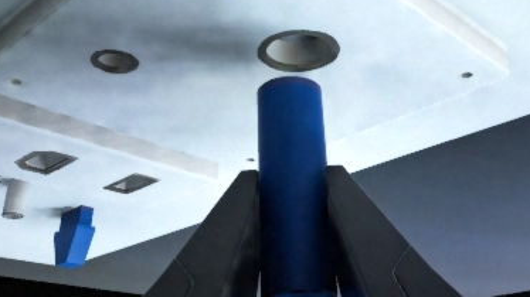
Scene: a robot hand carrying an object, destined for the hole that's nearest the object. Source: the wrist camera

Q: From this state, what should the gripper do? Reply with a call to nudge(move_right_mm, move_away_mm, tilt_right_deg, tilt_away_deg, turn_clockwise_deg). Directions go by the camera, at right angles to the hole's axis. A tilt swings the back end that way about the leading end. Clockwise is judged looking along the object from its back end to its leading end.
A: nudge(2.8, 3.1, -1, 1, 0)
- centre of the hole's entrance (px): (298, 51)
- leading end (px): (289, 90)
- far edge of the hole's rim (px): (299, 67)
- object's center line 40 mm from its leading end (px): (297, 254)
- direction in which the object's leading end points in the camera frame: [-0.04, -0.84, 0.53]
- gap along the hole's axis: 13.0 mm
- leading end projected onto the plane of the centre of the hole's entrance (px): (287, 46)
